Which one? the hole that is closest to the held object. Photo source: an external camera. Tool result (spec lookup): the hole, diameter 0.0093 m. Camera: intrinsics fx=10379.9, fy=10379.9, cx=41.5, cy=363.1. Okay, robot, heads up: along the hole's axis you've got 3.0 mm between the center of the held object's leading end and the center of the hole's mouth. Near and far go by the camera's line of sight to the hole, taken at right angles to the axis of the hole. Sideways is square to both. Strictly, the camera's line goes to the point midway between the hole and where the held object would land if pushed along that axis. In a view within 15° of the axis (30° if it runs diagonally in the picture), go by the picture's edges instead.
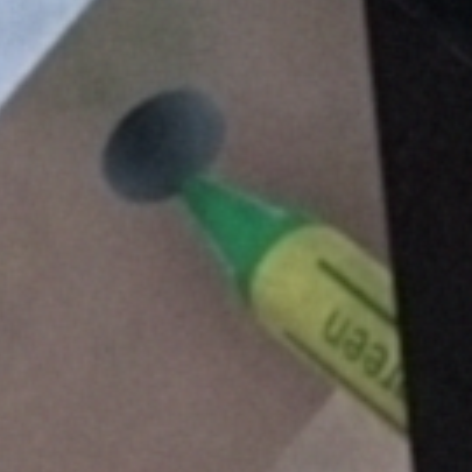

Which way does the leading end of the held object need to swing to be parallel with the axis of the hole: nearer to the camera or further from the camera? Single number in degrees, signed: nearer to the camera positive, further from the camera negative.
2
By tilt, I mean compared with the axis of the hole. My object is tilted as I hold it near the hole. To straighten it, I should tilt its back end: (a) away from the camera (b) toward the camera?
a
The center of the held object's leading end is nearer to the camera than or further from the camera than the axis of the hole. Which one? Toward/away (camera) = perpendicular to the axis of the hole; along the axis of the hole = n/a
further
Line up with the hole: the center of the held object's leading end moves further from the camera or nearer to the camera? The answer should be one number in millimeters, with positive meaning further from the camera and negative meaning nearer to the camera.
-1.6
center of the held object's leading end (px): (190, 187)
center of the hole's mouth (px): (163, 146)
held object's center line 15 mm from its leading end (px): (310, 286)
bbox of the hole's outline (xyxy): [101, 88, 225, 204]
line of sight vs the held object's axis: 43 deg
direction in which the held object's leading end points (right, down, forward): [-0.52, -0.45, 0.73]
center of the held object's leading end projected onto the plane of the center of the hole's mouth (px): (170, 162)
